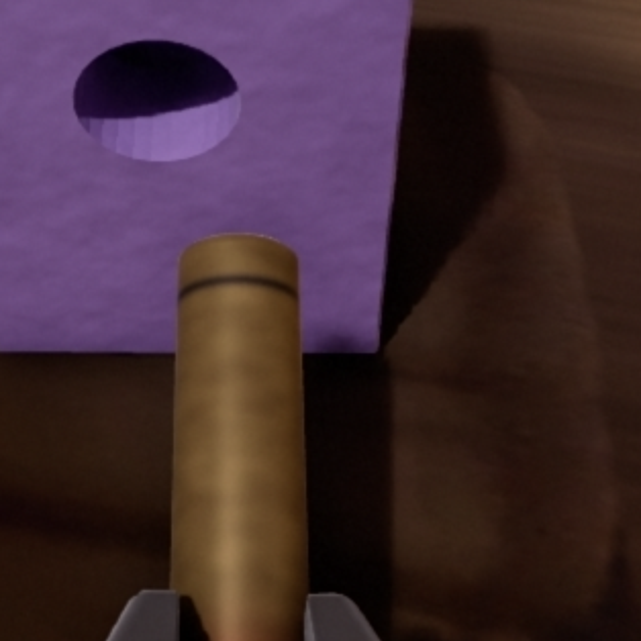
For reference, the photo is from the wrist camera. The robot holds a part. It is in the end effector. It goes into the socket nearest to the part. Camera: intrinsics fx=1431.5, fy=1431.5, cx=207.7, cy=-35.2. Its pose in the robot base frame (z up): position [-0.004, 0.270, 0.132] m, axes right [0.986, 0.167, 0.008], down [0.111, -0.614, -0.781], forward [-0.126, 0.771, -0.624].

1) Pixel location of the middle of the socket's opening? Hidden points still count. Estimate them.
(156, 102)
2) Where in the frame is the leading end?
(238, 244)
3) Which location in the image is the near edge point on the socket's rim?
(157, 39)
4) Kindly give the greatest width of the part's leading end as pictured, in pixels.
117 px
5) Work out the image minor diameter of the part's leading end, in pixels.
51 px
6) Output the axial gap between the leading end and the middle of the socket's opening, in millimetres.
15.4 mm
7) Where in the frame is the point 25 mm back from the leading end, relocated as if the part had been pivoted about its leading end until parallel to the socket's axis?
(238, 515)
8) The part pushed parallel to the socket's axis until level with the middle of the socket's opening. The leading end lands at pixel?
(237, 116)
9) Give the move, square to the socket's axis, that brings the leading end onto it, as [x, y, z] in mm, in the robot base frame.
[-7.5, -1.2, 1.6]
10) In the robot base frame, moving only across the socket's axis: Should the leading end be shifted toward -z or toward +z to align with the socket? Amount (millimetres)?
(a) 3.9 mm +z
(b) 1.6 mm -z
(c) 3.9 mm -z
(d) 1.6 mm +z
d
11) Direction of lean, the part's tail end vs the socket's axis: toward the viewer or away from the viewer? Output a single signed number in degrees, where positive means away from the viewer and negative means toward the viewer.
15
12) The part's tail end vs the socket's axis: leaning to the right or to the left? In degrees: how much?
right, 1 deg
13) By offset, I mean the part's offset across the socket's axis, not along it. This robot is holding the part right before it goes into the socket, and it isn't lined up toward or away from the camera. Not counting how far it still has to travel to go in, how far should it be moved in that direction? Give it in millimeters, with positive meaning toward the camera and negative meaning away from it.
+1.5 mm
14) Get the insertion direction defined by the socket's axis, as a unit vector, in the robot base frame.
[-0.15, 0.99, 0.00]
